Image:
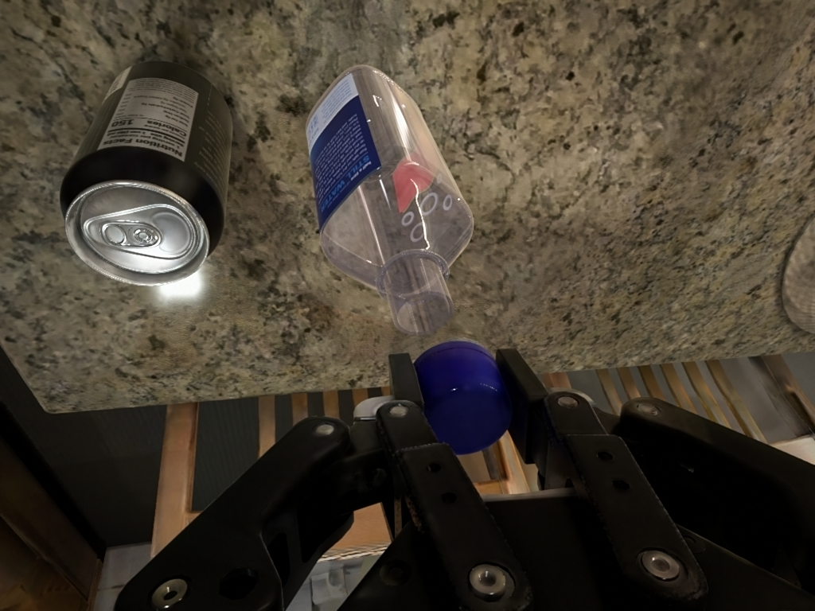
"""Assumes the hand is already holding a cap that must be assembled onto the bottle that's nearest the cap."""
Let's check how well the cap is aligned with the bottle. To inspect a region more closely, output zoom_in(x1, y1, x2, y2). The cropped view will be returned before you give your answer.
zoom_in(320, 220, 610, 510)
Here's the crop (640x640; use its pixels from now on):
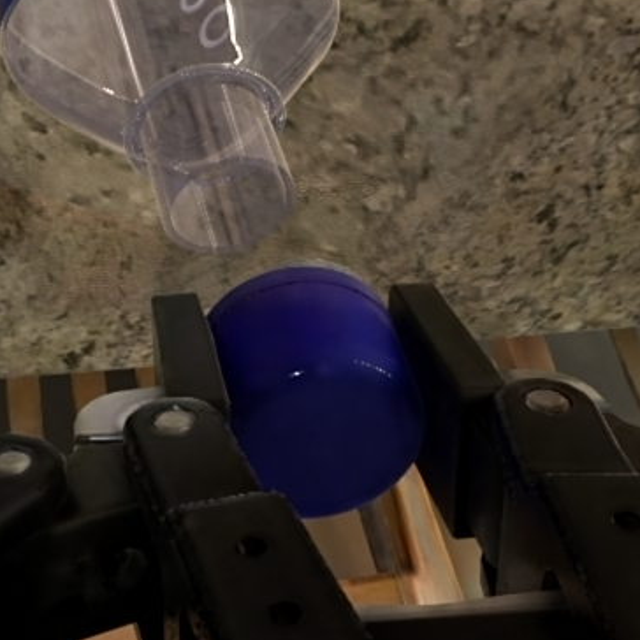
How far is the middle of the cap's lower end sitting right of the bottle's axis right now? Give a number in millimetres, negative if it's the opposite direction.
3.0
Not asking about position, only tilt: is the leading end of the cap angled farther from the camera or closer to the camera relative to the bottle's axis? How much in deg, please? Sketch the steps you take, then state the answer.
If it were straight, the cap would be seen about 57° from end-on
It's seen about 40° from end-on
Its tail end leans 57 - 40 = 17° closer to the camera, so its leading end points farther from the camera
Answer: farther, 17°
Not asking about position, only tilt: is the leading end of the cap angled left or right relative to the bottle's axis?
right
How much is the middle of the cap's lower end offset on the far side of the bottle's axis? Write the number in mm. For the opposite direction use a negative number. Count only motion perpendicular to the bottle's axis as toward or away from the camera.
-6.8
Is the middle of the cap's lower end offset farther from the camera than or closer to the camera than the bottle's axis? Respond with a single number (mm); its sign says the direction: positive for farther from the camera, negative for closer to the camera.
-6.8
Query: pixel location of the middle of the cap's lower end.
(293, 348)
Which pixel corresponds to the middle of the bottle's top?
(229, 207)
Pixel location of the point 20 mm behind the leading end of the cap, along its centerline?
(318, 439)
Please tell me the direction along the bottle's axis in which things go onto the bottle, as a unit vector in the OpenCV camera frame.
[-0.20, -0.70, 0.68]
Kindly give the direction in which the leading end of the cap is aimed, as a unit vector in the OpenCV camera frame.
[-0.10, -0.50, 0.86]
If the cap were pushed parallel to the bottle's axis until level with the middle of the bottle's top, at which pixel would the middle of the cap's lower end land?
(237, 178)
